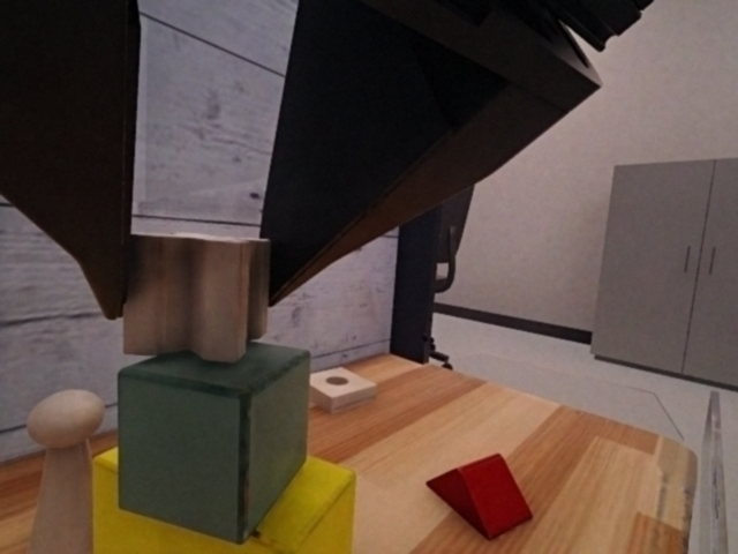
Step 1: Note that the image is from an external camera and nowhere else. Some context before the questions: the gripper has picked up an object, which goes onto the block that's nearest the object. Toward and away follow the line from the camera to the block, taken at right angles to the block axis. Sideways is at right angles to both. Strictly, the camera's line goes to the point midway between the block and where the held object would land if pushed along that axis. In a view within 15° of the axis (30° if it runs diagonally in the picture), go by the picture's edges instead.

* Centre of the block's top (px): (226,357)
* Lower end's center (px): (204,342)
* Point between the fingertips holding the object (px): (191,290)
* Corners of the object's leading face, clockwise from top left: (119,355), (180,325), (268,331), (235,364)
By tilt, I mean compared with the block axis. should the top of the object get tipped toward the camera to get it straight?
no
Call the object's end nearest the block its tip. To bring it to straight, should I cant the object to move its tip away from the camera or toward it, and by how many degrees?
Tip toward the camera, 2°
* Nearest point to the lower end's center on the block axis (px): (226,352)
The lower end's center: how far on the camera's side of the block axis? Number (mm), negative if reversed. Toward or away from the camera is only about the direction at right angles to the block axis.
-9.3
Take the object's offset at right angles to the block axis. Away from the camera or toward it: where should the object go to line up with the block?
Toward it
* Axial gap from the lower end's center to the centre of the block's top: 0.9 mm
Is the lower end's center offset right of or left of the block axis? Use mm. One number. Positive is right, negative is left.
-4.8
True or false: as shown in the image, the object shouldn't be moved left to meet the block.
True
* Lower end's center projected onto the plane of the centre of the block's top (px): (204,346)
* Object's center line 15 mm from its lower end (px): (205,279)
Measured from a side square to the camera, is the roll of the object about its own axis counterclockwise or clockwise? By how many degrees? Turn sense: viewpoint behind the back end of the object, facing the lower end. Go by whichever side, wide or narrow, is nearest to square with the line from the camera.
23° clockwise
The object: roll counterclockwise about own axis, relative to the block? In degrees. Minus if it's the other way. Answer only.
+15
